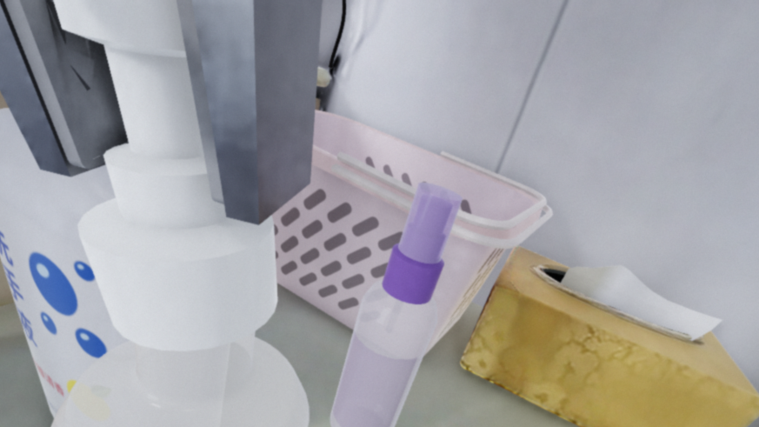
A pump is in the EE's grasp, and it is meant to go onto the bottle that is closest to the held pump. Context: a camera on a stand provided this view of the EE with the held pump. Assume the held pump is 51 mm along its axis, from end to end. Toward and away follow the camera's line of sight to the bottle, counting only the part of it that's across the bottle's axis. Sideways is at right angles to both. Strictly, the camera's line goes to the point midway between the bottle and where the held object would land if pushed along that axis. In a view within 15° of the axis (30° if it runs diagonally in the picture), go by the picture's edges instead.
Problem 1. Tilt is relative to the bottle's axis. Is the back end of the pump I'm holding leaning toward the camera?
Yes.
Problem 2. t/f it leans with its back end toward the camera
true
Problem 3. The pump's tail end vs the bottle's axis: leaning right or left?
left
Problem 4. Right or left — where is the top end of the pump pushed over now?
It is pushed over to the left.
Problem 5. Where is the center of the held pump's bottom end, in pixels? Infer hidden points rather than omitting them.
(201, 303)
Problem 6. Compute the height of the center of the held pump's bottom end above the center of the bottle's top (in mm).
14.1 mm
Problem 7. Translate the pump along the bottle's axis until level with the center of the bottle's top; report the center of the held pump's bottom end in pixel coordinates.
(200, 364)
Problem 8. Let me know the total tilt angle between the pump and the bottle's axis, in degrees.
11°
